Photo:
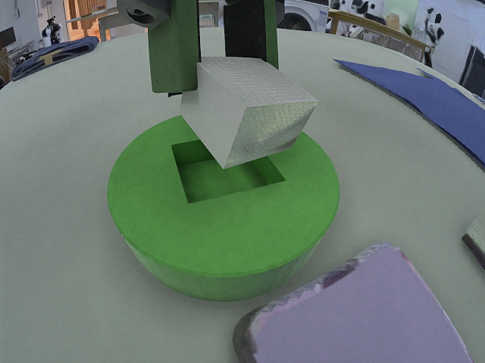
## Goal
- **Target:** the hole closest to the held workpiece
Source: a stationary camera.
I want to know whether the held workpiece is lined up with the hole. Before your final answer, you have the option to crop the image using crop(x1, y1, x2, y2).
crop(60, 0, 330, 270)
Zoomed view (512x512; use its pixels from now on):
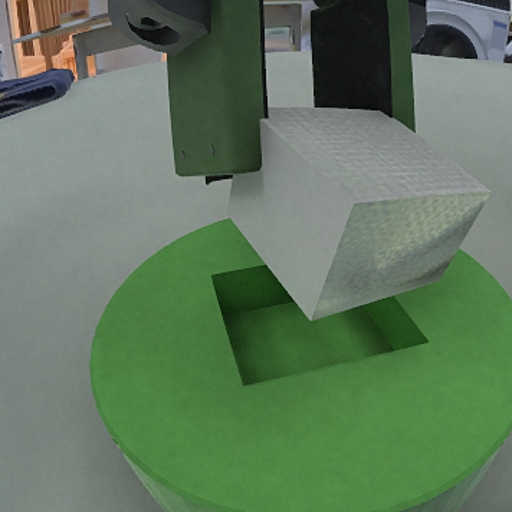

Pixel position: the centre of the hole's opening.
(309, 304)

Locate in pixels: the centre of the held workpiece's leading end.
(335, 246)

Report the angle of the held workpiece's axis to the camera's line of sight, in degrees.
54.0

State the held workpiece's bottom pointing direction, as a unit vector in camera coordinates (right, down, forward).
[-0.30, 0.61, 0.74]

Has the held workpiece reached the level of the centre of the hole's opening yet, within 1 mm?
no

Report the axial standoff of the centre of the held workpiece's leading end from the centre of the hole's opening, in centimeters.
1.33

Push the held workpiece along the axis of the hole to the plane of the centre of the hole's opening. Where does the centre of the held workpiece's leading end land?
(332, 303)

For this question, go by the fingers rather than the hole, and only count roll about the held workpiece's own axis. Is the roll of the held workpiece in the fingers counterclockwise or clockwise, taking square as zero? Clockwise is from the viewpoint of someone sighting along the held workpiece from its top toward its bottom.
clockwise

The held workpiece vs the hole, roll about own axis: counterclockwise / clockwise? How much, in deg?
16.0° counterclockwise

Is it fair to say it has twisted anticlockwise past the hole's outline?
Yes

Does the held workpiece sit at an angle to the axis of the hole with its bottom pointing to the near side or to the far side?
far side

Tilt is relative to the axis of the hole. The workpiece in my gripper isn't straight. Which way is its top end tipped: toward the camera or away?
Toward the camera.

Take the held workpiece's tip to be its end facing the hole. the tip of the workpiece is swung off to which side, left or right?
left
